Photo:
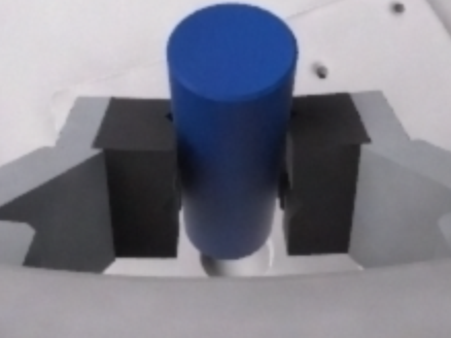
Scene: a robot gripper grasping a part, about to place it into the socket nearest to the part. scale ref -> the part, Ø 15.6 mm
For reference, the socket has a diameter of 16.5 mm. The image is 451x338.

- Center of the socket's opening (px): [236, 252]
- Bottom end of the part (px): [228, 222]
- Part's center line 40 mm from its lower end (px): [231, 91]
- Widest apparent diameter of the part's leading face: 88 px
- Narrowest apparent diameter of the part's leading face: 76 px
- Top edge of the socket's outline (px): [235, 218]

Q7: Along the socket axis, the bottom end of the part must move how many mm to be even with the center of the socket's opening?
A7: Hard to tell when looking along the axis: about 23 to 39 mm. A side view would help.
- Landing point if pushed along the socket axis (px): [226, 252]
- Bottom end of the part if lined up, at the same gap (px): [241, 222]

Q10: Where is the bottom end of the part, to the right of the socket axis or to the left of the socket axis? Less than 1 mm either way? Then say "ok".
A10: Left

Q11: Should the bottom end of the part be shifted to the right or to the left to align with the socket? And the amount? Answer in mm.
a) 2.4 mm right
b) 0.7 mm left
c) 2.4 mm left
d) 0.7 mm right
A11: a

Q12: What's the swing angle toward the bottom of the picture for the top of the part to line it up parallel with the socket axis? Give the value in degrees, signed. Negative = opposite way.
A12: 13

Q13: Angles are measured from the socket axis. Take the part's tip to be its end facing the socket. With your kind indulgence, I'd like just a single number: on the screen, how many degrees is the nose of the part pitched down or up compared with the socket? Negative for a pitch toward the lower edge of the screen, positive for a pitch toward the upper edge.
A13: -13°
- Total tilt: 13°
